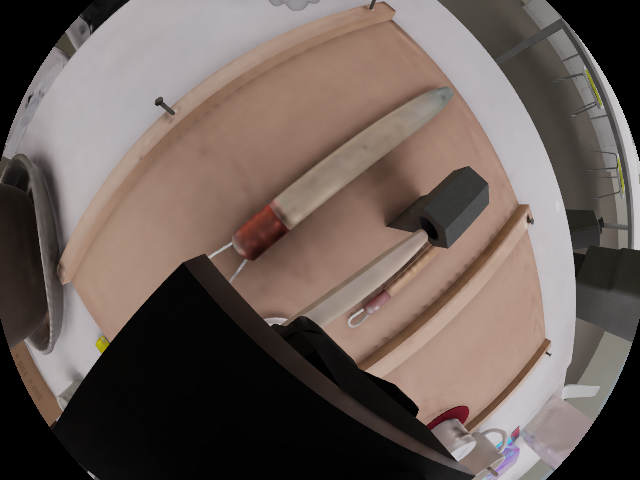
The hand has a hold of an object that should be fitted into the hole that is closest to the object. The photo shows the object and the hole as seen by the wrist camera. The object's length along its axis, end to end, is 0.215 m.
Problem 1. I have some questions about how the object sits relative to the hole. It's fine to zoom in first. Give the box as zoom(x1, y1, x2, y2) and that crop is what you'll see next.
zoom(340, 180, 450, 290)
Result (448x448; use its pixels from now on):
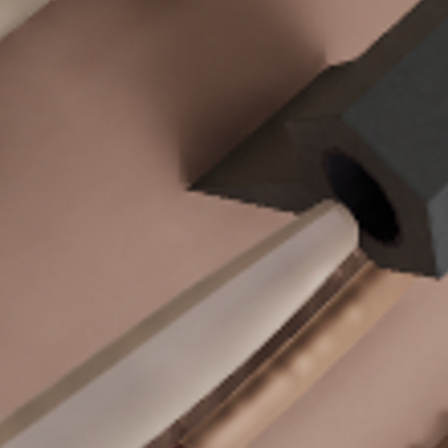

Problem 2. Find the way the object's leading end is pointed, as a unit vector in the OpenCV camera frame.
[0.79, -0.61, -0.09]

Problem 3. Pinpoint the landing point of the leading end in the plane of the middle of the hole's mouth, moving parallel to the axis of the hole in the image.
(363, 202)

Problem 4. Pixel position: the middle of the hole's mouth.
(362, 199)

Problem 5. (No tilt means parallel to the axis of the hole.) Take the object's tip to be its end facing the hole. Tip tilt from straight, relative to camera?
6° toward the camera.

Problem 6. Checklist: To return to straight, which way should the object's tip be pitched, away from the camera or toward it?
The tip should be pitched 6° away from the camera.

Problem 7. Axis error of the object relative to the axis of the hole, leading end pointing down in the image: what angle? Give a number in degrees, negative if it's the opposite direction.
3

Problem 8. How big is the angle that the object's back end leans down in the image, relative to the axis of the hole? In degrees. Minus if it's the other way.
-3

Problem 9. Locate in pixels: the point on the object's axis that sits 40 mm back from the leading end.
(104, 411)

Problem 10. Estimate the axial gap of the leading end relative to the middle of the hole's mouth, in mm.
3.0 mm

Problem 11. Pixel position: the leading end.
(347, 217)

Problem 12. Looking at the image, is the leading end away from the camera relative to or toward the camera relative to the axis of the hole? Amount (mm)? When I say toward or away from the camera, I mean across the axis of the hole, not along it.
away, 0.5 mm

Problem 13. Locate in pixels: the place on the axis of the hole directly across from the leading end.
(347, 214)
